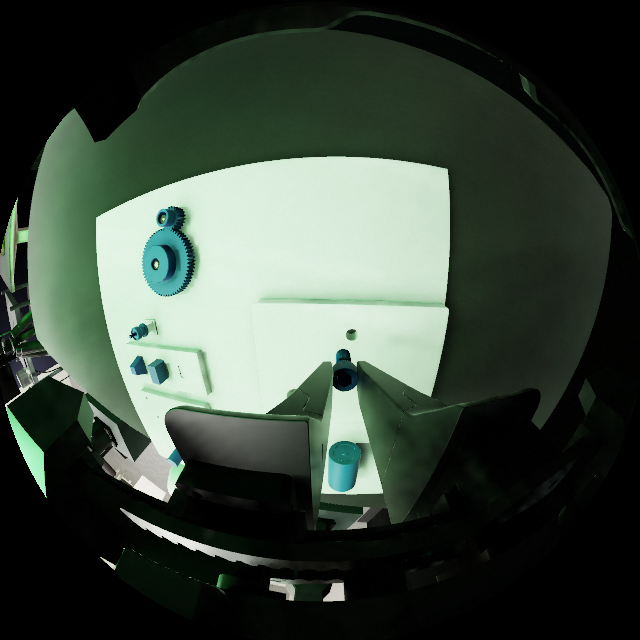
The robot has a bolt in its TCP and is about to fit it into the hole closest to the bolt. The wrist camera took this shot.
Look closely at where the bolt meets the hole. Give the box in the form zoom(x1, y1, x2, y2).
zoom(310, 300, 410, 400)
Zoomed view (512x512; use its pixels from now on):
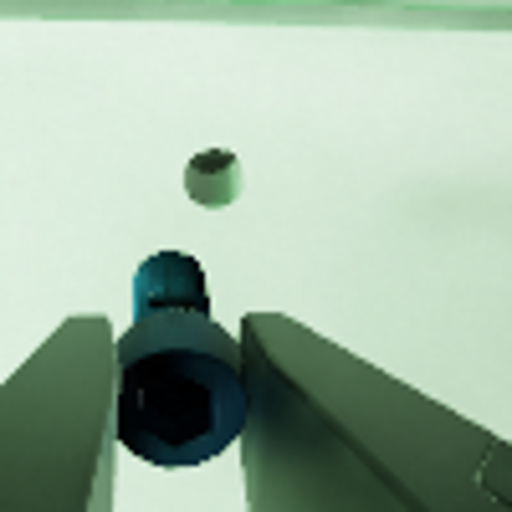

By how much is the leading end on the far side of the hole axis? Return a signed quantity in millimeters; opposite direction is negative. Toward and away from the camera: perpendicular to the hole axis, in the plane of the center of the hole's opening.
-3.2

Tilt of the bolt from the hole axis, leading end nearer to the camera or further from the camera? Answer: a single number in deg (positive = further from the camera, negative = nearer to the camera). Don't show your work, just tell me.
1

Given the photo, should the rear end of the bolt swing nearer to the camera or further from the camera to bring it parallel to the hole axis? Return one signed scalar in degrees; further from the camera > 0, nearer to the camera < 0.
1

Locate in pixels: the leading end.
(168, 281)

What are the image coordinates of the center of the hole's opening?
(215, 178)

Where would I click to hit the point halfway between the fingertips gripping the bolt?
(158, 366)

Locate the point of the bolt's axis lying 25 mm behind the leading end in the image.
(174, 396)

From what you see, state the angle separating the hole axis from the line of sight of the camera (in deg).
21°

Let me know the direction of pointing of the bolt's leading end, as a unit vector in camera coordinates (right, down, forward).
[0.07, -0.28, 0.96]

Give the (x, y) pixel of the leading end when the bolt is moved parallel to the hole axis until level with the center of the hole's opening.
(165, 162)

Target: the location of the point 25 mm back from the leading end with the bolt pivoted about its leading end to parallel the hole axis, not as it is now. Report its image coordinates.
(171, 399)
